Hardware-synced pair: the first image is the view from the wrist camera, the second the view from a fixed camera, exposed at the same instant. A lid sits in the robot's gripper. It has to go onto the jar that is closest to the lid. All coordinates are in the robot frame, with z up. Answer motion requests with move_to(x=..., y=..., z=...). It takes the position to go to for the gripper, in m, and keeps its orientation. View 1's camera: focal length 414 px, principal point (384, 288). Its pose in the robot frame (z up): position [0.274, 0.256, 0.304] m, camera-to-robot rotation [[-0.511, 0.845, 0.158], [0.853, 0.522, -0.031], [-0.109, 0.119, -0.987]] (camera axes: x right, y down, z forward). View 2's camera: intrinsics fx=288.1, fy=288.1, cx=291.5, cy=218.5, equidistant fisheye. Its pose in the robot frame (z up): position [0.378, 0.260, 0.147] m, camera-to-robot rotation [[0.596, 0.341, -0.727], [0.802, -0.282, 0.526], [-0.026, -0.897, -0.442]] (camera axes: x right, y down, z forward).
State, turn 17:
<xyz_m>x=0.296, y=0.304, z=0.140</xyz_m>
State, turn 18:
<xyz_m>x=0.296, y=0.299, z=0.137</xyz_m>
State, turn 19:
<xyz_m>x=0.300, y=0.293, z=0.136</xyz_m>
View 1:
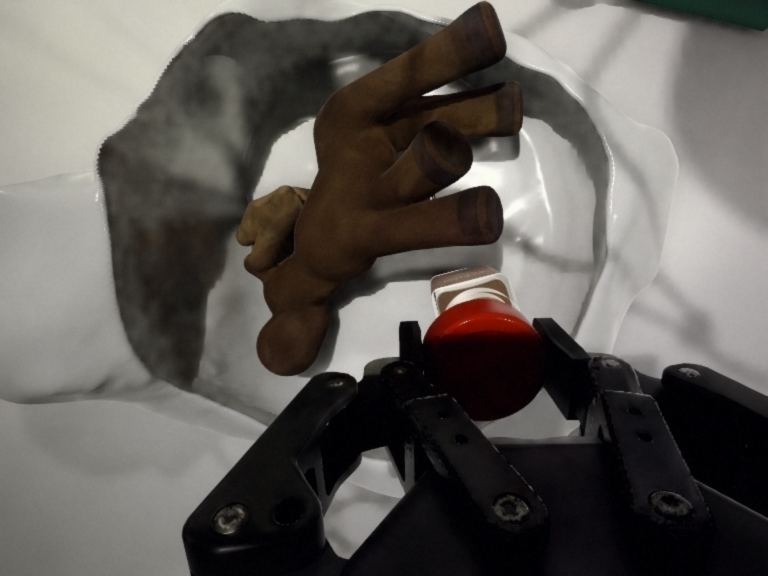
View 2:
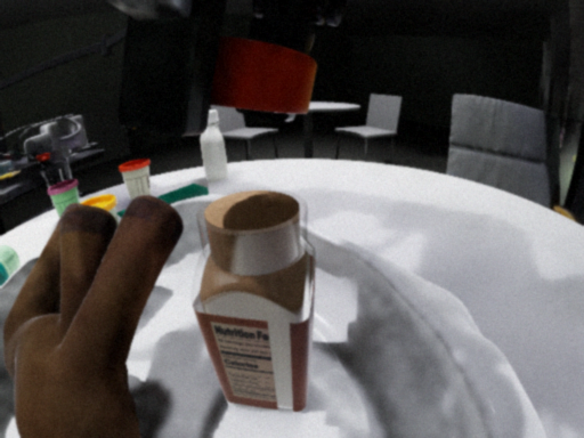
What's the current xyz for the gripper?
x=0.300, y=0.293, z=0.136
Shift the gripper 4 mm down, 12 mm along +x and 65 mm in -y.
move_to(x=0.312, y=0.228, z=0.132)
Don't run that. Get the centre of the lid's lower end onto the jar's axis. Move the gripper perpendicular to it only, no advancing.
move_to(x=0.296, y=0.299, z=0.136)
